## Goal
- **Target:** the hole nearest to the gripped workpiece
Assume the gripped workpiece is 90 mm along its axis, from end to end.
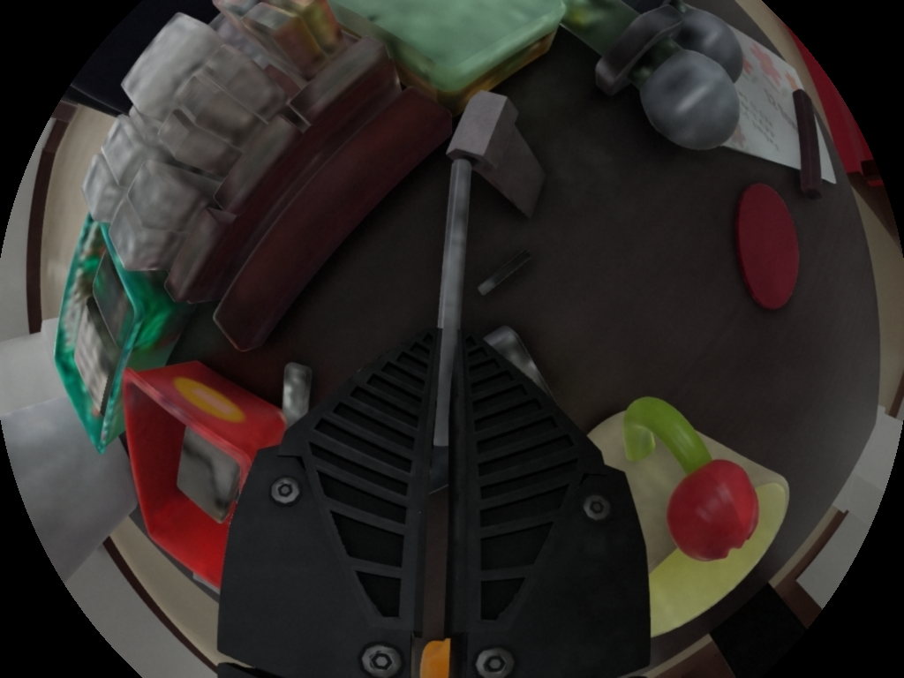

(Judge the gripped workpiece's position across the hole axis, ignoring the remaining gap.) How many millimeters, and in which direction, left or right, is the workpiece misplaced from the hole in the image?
2.6 mm, left
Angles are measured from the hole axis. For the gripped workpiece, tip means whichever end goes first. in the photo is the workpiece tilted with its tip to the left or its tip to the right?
left
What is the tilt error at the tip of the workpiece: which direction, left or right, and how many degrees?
Left, 14°
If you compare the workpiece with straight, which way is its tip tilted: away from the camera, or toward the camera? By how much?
Away from the camera, 15 degrees
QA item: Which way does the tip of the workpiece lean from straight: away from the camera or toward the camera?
The tip leans 15° away from the camera.
